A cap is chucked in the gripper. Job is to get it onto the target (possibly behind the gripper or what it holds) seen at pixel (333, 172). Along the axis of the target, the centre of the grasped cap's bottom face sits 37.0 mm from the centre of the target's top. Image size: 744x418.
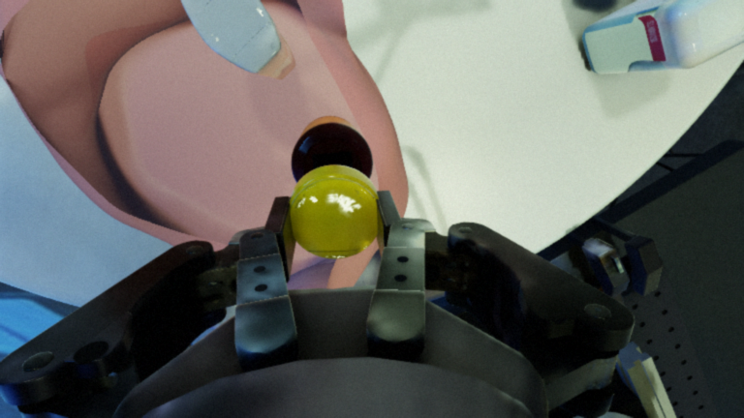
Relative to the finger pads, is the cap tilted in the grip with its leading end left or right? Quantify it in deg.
0.8° right
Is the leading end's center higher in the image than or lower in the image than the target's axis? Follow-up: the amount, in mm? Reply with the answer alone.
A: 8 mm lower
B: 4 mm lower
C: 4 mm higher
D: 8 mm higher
A
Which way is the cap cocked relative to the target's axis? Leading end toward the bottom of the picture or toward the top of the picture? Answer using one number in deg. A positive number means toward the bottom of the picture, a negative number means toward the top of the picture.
-13.2
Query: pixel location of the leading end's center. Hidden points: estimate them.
[335, 205]
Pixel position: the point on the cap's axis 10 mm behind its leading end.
[335, 217]
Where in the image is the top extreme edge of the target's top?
[332, 142]
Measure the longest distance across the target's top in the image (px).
60
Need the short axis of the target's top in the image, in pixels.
58
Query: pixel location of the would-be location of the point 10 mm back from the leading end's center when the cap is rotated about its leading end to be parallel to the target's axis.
[335, 212]
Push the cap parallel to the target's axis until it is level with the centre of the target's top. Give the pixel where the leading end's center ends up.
[333, 187]
